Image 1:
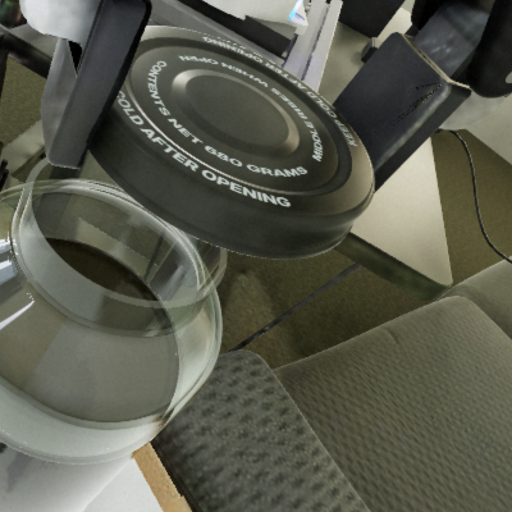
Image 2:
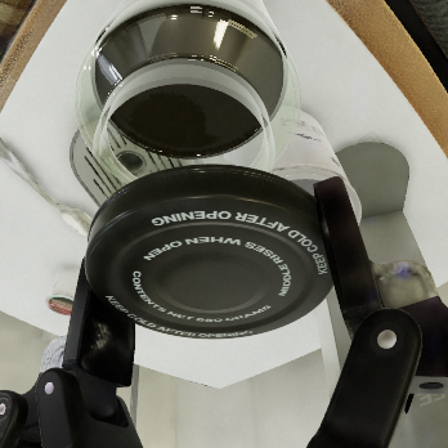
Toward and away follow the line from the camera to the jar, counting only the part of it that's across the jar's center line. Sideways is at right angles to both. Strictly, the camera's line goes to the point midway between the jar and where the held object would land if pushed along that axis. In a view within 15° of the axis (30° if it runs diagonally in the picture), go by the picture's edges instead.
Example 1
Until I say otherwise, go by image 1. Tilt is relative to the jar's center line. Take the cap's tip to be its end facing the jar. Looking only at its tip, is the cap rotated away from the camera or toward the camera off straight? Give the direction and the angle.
Away from the camera, 2°
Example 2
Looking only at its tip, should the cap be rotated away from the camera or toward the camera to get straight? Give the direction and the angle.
Toward the camera, 2°
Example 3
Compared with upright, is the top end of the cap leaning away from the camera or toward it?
toward
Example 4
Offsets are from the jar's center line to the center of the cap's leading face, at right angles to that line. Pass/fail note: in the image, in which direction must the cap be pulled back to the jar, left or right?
Left
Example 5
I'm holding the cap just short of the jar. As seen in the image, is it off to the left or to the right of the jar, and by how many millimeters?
To the right, 9.3 mm
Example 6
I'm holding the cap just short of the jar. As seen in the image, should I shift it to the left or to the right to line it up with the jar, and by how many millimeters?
To the left, 9.3 mm
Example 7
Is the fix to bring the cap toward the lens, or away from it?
Away from the lens, 4.7 mm.
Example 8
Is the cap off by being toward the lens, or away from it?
Toward the lens, 4.7 mm.
